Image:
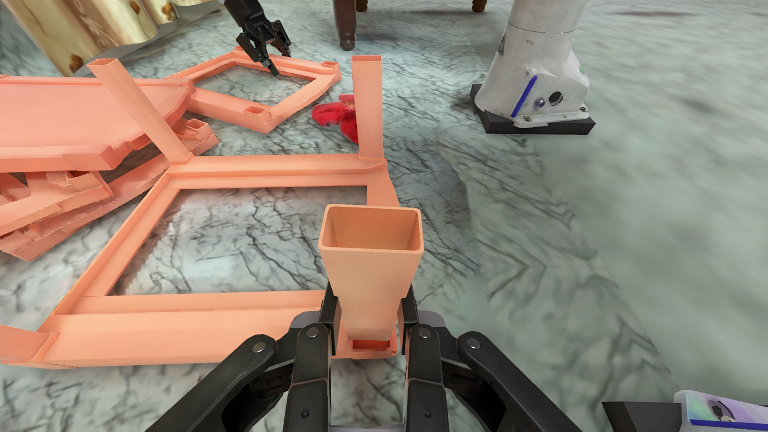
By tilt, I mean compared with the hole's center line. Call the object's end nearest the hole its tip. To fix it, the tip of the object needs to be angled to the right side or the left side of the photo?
It needs to be angled to the right side.

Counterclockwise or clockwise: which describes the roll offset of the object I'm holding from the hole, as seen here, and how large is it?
Clockwise, 3°.

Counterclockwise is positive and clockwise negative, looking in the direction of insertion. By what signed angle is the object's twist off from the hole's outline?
-3°

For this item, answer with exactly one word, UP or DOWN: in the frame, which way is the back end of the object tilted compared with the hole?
DOWN

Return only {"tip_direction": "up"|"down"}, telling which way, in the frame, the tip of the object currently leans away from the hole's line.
{"tip_direction": "up"}

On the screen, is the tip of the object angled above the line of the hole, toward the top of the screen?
Yes

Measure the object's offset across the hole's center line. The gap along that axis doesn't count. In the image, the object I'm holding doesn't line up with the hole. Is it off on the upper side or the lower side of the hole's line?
upper
